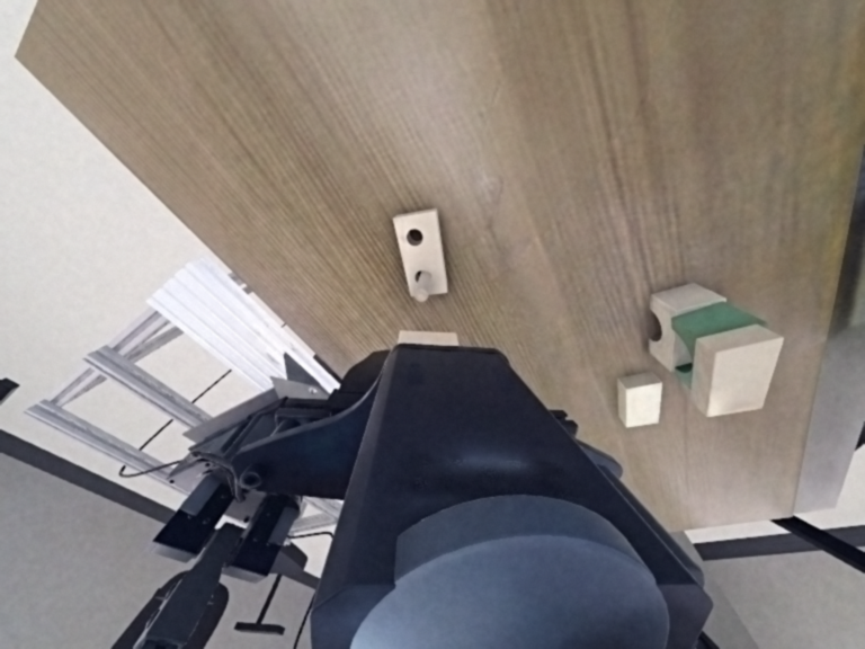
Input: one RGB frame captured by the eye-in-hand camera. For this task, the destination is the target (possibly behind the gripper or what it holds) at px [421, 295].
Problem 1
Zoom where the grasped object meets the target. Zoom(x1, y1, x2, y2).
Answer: zoom(340, 260, 460, 380)
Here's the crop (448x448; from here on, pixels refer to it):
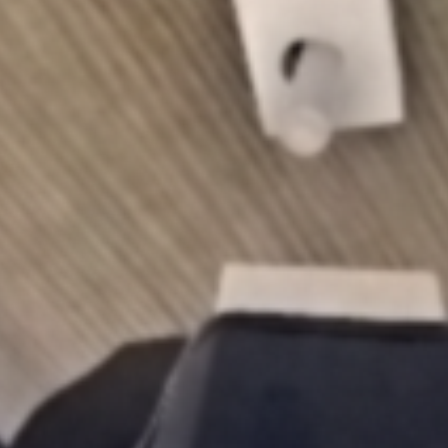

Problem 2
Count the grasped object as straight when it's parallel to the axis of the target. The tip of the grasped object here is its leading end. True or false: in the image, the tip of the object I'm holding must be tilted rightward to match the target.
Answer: True

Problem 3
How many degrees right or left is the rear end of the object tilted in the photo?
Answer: 5.4° right.

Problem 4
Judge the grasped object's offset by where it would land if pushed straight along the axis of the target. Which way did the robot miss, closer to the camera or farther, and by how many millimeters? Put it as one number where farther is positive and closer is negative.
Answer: +15 mm

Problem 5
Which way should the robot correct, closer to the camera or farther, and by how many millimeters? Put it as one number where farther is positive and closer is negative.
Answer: -15 mm

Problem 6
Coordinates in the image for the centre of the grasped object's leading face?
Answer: (325, 352)

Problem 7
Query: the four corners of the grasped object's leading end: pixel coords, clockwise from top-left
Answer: (221, 261), (438, 269), (418, 434), (221, 429)

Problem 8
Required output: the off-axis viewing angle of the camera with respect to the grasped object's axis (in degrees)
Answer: 34.6 degrees

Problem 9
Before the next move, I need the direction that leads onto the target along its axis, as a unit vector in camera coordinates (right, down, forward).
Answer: [0.07, -0.52, 0.85]

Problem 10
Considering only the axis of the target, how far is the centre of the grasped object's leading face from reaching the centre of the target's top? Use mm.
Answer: 38 mm

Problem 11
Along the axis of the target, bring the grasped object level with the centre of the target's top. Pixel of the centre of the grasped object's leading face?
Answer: (344, 220)

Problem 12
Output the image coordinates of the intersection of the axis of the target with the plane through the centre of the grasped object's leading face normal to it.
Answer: (273, 252)

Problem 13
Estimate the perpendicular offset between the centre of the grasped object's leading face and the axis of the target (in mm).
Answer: 18 mm
